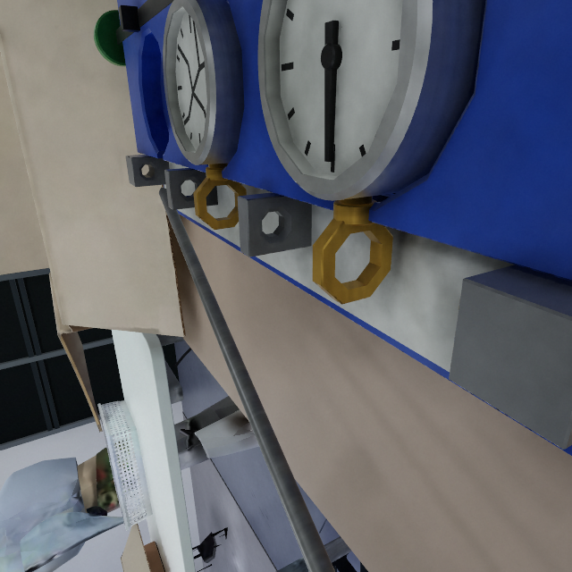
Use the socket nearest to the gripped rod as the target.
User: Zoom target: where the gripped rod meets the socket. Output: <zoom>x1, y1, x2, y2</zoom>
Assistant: <zoom>120, 140, 220, 240</zoom>
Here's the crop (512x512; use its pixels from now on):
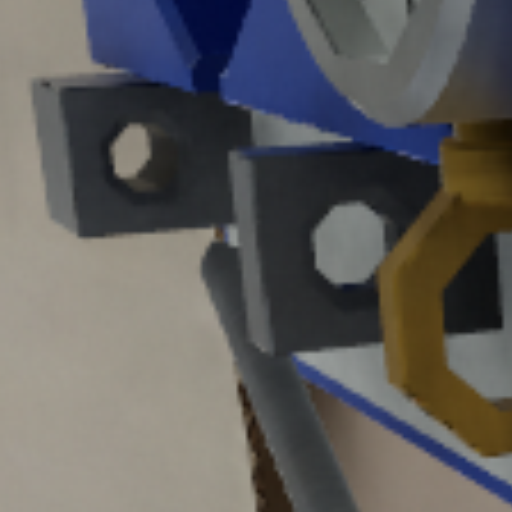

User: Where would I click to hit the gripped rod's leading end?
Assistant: x=217, y=247

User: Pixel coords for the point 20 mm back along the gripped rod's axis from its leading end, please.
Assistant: x=255, y=338

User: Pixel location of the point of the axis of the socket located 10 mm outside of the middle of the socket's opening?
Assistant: x=172, y=168

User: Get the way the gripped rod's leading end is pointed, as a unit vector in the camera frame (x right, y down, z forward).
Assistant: [-0.38, -0.59, 0.71]

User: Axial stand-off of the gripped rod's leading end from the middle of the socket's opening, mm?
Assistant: Unclear when looking along the axis: roughly 6 to 31 mm. A side view would settle it.

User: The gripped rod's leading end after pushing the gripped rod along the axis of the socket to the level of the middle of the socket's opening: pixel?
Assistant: x=186, y=232

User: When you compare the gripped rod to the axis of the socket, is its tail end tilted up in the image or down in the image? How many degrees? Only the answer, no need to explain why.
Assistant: 17° down

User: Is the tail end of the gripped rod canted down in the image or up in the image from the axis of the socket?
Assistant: Down

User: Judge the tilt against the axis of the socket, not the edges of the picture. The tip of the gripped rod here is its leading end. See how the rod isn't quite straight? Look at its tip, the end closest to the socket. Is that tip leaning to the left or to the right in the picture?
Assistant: Right

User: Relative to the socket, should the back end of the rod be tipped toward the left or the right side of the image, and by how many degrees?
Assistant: Toward the right side, 5 degrees

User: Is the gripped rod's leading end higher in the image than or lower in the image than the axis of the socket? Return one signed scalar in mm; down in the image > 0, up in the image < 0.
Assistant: +7.6

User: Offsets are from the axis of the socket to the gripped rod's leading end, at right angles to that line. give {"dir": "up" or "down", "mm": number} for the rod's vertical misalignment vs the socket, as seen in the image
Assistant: {"dir": "down", "mm": 7.6}

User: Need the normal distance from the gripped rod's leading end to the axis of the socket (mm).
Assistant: 8.2
